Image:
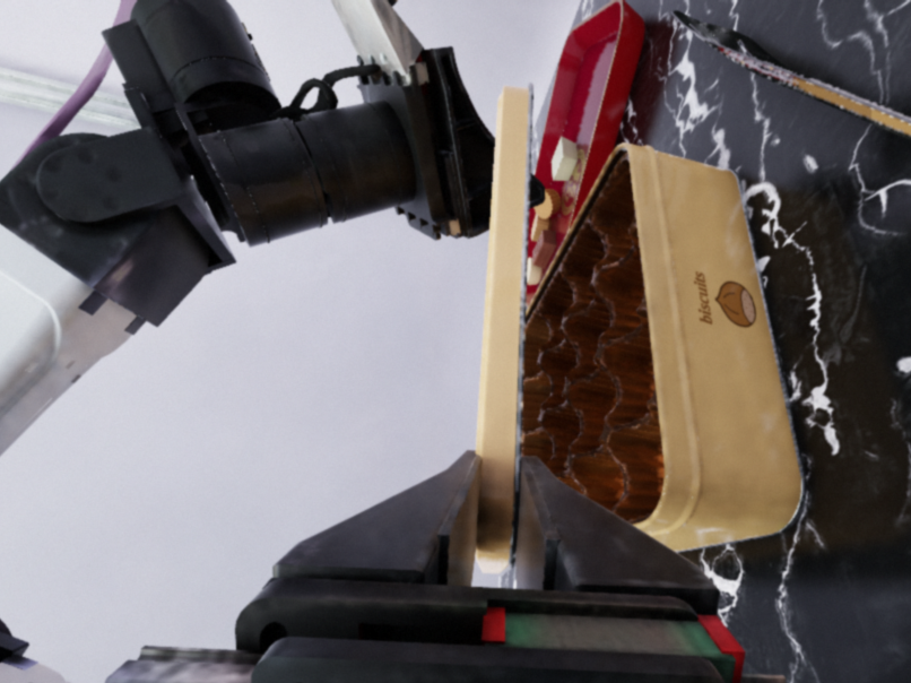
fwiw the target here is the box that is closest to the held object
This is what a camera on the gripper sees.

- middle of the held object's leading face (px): (514, 381)
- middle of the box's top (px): (560, 384)
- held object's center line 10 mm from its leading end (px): (494, 380)
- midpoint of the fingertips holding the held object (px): (497, 500)
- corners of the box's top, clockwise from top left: (628, 118), (674, 518), (515, 564), (515, 330)
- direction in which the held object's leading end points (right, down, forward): [1.00, 0.05, 0.02]
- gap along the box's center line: 33.2 mm
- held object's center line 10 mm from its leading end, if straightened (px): (494, 378)
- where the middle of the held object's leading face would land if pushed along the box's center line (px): (575, 389)
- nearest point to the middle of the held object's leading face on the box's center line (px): (504, 376)
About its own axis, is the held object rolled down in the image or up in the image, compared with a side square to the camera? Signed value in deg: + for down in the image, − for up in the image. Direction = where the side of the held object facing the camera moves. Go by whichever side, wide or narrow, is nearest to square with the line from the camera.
-24
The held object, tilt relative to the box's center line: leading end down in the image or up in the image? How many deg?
up, 4°
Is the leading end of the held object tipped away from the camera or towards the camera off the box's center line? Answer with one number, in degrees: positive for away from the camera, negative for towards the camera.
-13
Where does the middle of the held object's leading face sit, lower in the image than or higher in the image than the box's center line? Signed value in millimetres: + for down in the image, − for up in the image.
1.8
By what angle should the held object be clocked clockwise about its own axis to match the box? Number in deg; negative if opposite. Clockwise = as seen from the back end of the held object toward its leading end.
-3
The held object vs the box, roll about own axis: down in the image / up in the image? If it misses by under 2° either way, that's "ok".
down
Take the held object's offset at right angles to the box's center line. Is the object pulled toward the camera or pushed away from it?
pulled
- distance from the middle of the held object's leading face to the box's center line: 22.4 mm
